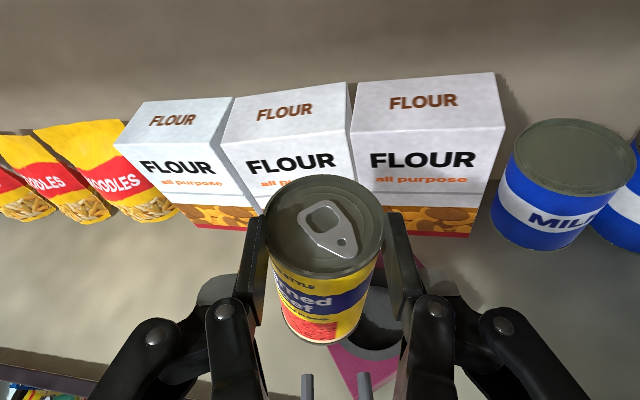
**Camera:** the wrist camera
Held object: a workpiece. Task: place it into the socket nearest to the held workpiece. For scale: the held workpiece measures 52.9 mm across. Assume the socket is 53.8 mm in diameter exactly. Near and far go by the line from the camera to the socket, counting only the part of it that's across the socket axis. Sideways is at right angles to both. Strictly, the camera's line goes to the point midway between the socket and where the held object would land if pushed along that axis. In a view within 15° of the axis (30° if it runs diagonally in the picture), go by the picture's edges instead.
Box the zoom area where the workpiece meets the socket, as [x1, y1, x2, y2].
[200, 140, 460, 400]
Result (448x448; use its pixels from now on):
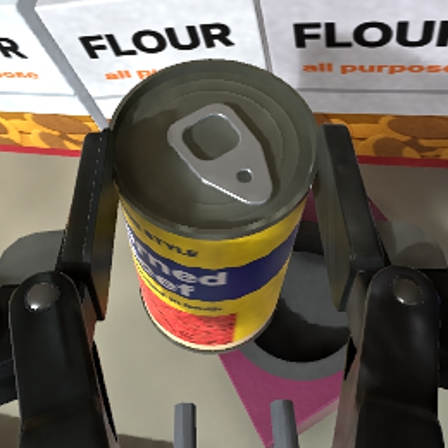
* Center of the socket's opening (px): [297, 293]
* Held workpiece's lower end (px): [210, 279]
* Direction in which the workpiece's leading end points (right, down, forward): [0.00, 0.63, 0.77]
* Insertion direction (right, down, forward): [0.21, 0.57, 0.80]
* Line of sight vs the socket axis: 16°
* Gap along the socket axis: 37 mm
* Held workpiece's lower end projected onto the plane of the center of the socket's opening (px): [228, 306]
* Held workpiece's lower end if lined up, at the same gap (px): [289, 264]
